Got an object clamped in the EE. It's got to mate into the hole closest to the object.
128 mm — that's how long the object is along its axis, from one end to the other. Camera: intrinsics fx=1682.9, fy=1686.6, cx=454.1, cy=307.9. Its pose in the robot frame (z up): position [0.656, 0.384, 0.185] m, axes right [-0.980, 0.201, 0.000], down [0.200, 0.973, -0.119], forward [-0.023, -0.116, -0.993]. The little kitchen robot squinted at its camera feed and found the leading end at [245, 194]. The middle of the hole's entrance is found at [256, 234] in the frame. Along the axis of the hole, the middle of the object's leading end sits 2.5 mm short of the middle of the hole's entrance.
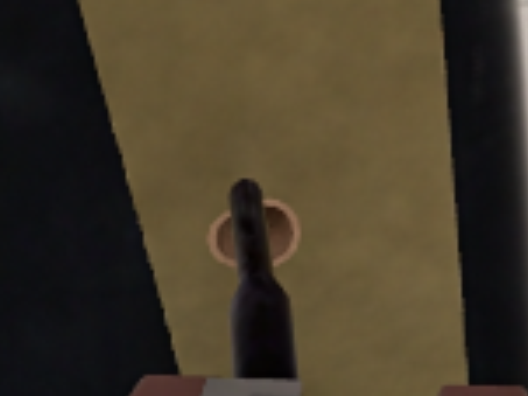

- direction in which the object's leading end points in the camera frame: [-0.18, -0.71, 0.69]
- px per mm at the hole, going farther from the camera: 10.9

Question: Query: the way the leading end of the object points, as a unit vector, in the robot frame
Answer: [0.02, -0.80, -0.60]

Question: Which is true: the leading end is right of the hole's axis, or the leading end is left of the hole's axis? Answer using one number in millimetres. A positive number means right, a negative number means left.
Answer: -0.4

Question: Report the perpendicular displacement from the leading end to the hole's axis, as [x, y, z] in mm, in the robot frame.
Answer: [0.3, 3.5, -5.0]

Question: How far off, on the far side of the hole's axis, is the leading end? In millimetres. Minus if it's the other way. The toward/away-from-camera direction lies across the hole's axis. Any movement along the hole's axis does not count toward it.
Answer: -6.1

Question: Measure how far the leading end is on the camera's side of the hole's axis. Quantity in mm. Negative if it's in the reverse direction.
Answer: +6.1

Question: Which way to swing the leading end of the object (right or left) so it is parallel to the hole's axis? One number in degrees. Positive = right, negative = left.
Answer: +1

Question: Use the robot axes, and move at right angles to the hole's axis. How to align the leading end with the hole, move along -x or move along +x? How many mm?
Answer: +x, 0.3 mm
